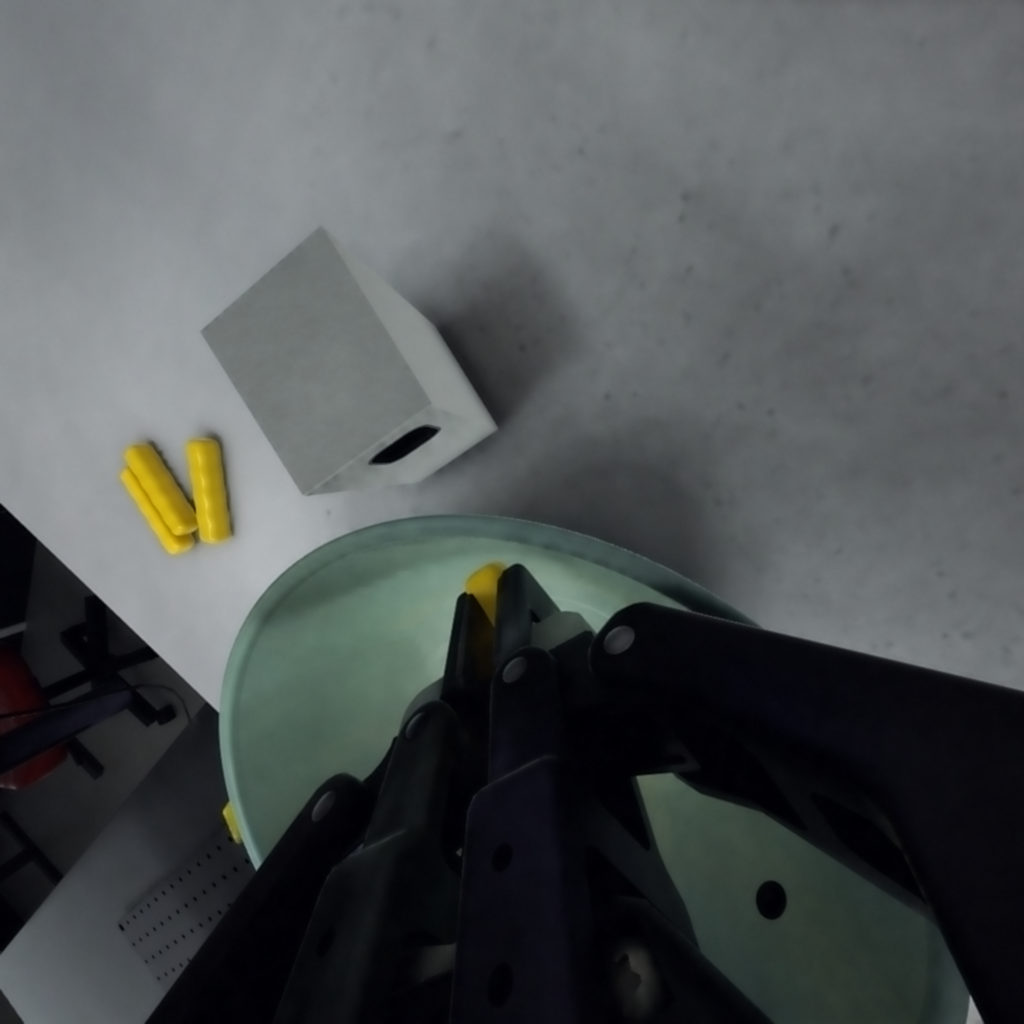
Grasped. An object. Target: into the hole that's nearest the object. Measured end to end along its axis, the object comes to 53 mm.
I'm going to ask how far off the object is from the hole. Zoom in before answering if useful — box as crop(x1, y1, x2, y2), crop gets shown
crop(300, 420, 530, 650)
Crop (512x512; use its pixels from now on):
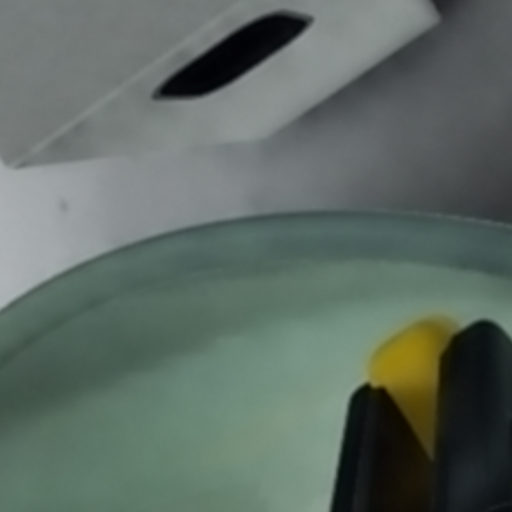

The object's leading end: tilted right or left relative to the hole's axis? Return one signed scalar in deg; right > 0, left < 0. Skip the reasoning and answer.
-1

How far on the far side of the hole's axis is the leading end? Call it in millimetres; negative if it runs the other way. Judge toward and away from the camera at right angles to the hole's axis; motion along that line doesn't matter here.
+2.3

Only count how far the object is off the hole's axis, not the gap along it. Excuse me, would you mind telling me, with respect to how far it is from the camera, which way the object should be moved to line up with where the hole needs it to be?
Nearer the camera

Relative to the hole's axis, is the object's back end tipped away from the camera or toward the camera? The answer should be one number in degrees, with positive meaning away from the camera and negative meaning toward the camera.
-7

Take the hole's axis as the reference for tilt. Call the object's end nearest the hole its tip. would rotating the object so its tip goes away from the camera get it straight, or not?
no
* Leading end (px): (401, 331)
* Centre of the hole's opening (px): (236, 57)
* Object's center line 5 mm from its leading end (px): (424, 366)
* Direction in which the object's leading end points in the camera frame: [-0.56, -0.82, 0.11]
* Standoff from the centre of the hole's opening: 37.9 mm
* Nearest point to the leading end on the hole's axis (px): (406, 330)
